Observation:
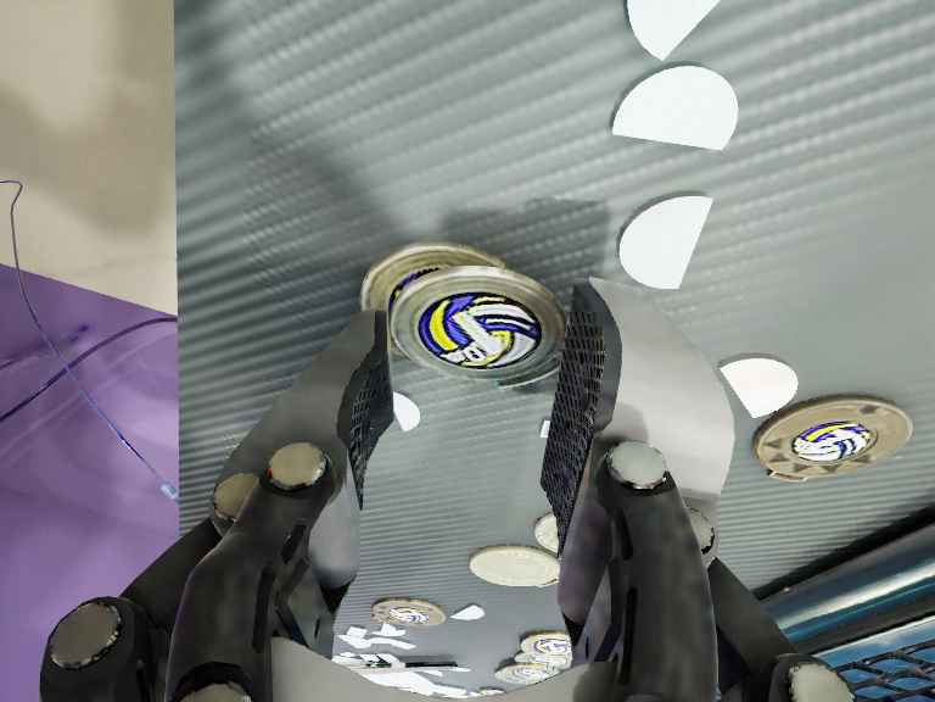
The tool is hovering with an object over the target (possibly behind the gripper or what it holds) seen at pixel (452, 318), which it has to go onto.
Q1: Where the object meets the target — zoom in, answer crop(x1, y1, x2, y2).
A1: crop(240, 90, 740, 590)
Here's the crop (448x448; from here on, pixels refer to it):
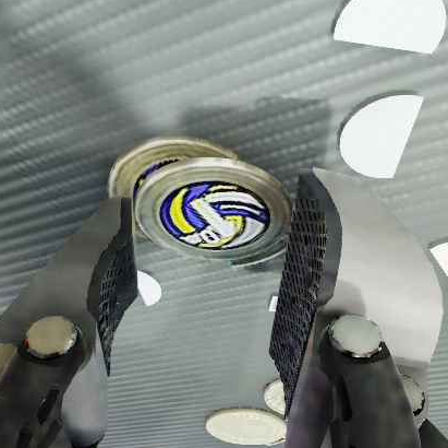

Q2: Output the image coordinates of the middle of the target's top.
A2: [190, 204]

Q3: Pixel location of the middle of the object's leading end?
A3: [218, 216]

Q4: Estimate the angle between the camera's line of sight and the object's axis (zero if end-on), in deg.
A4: 52.2 degrees

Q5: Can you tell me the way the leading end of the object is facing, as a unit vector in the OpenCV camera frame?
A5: [0.06, -0.81, 0.58]

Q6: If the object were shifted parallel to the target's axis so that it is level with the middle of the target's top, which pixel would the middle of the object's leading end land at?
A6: [219, 204]

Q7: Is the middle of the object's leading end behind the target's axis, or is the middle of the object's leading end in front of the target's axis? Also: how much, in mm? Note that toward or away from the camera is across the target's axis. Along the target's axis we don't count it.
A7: In front, 1 mm

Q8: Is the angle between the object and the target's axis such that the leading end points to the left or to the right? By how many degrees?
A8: Left, 1.8 degrees

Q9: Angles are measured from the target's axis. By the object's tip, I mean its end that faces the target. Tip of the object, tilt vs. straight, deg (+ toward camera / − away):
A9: 6.0°

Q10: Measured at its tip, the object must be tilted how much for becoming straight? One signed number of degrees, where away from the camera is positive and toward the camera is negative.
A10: +6.0°
